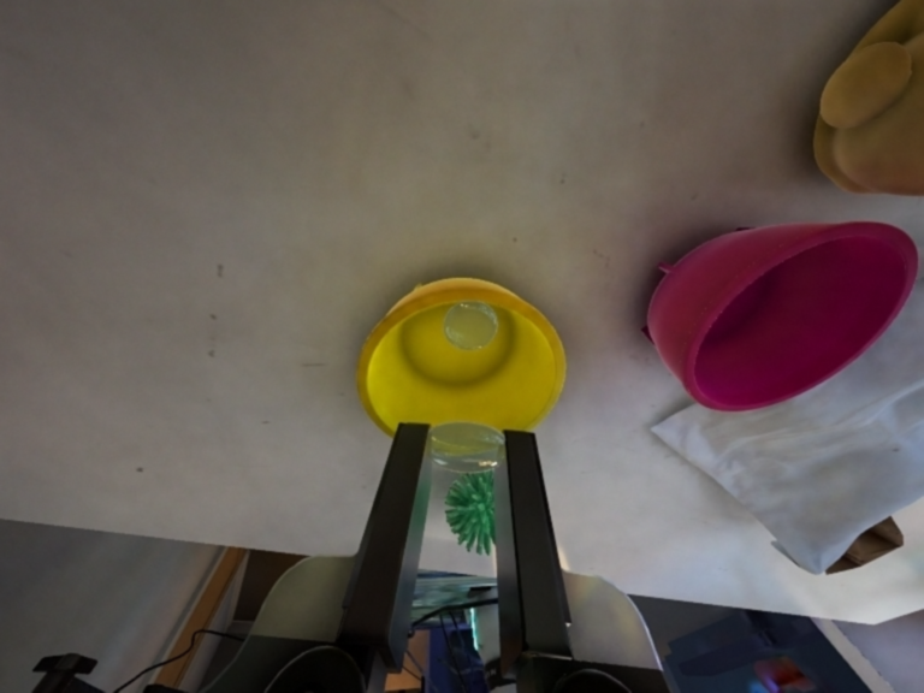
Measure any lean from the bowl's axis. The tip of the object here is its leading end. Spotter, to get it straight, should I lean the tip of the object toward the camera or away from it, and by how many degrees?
Away from the camera, 19°
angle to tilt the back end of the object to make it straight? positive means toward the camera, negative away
+19°
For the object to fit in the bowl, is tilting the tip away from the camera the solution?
Yes
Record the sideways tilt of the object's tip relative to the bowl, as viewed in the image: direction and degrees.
Right, 10°
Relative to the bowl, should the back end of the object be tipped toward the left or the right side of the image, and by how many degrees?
Toward the right side, 10 degrees
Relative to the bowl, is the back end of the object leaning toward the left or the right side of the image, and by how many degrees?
Toward the left side, 10 degrees
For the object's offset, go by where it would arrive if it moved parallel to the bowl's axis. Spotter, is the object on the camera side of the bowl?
No
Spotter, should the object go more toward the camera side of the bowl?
Yes
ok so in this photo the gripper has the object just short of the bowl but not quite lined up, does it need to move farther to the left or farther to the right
farther to the right
